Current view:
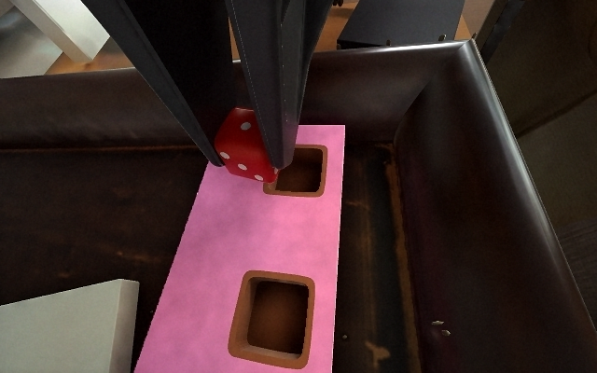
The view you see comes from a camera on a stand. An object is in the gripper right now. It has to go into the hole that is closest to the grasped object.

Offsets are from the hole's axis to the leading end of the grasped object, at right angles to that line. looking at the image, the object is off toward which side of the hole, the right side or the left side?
the left side
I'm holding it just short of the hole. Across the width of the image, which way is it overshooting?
To the left.
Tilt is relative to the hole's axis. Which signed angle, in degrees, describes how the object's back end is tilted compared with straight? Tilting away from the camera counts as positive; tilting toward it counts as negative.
+3°
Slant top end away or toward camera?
toward
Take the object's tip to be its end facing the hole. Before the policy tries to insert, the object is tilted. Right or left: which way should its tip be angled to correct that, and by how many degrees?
Right, 2 degrees
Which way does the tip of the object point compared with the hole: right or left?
Left
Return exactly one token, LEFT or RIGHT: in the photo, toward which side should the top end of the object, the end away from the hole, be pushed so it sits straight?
LEFT
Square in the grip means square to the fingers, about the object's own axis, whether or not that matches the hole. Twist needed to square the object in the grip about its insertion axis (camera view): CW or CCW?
CCW
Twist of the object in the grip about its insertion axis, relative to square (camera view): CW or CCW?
CW
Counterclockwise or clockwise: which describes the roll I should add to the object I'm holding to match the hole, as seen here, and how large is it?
Counterclockwise, 11°.
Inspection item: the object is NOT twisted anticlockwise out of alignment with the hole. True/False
True
